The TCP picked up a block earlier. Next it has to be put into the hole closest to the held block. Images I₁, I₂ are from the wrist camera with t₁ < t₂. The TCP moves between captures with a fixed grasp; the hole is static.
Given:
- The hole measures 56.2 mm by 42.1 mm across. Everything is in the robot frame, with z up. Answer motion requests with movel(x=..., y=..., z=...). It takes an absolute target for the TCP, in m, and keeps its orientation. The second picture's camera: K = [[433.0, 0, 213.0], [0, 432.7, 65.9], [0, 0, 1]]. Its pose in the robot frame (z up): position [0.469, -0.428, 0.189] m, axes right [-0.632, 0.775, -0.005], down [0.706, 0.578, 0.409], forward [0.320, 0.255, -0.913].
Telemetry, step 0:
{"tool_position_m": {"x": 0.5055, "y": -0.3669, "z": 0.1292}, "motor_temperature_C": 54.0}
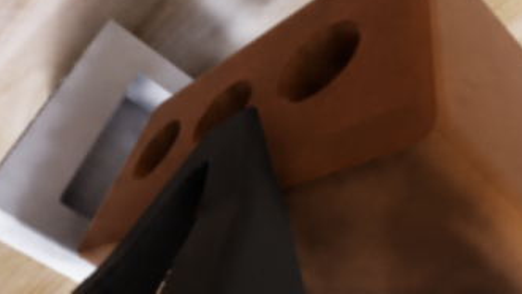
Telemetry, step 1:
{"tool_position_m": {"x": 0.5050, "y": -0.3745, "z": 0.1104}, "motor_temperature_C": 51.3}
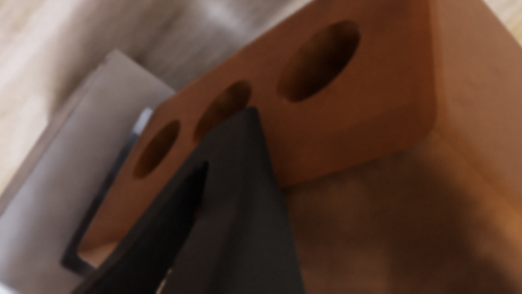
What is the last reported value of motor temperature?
51.3 C

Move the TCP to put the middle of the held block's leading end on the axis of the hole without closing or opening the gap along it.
movel(x=0.5050, y=-0.3745, z=0.1103)

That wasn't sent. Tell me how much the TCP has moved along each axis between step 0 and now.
{"x": -0.0005, "y": -0.0076, "z": -0.0188}

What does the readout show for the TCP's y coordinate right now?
-0.3745 m
